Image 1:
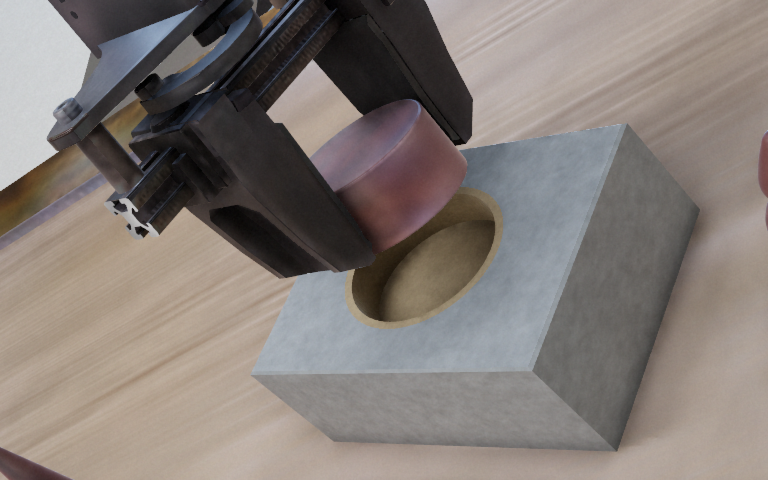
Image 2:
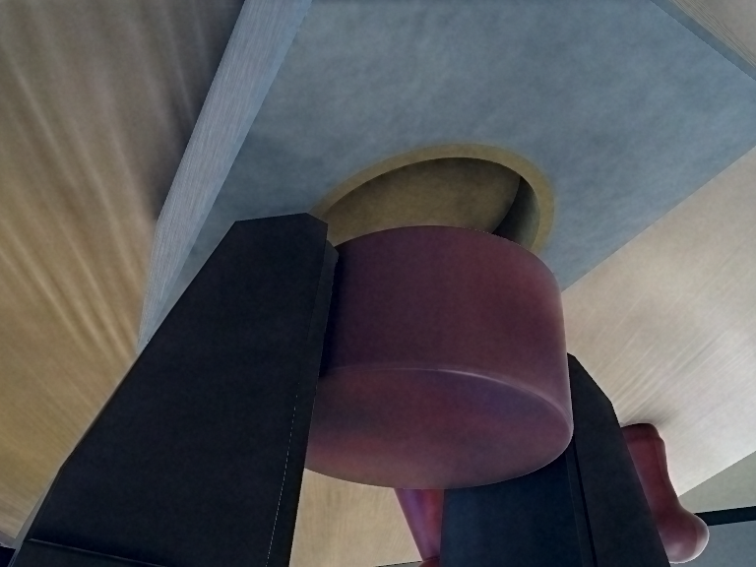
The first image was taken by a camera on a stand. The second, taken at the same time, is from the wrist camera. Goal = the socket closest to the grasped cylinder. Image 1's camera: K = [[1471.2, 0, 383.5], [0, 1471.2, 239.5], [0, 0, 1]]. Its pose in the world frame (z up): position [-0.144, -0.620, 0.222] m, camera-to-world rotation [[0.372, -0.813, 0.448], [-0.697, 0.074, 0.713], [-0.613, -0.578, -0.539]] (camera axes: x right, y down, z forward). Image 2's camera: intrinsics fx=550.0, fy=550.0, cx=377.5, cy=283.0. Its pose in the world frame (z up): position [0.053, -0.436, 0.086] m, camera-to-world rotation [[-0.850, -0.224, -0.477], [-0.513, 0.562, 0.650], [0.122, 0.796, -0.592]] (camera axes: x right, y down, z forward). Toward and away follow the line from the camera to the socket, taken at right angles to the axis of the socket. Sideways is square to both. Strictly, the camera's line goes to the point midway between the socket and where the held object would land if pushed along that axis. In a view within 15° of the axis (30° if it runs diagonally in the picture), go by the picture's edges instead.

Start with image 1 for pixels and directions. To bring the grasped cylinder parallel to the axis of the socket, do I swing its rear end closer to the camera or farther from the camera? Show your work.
If it were straight, the grasped cylinder would be seen about 58° from end-on
It's seen about 71° from end-on
Its rear end leans 71 - 58 = 13° farther from the camera, so its leading end points closer to the camera
Answer: closer
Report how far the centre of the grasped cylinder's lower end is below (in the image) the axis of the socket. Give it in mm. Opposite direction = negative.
-4.5
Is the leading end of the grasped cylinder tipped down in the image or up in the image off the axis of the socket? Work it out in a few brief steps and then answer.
Leading end at (399, 207)
10 mm back along its center line: (372, 175)
If it were straight, that would be at (372, 181)
The difference has a component of 4.3 px up in the image
At about 4.51 px/mm, that's 4.3 / 4.51 = 1.0 mm
Its rear end leans asin(1.0 / 10) = 6° that way, so its leading end points down in the image
Answer: down
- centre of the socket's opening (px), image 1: (421, 256)
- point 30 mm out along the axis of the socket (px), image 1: (338, 177)
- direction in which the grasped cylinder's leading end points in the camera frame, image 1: [0.61, 0.71, 0.34]
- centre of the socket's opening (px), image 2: (414, 260)
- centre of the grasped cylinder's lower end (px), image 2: (414, 318)
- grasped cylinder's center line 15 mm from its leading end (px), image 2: (404, 422)
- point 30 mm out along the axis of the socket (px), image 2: (453, 447)
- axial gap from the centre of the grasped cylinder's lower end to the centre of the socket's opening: 13.1 mm
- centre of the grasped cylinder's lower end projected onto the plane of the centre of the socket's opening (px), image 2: (400, 245)
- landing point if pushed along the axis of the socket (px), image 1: (434, 241)
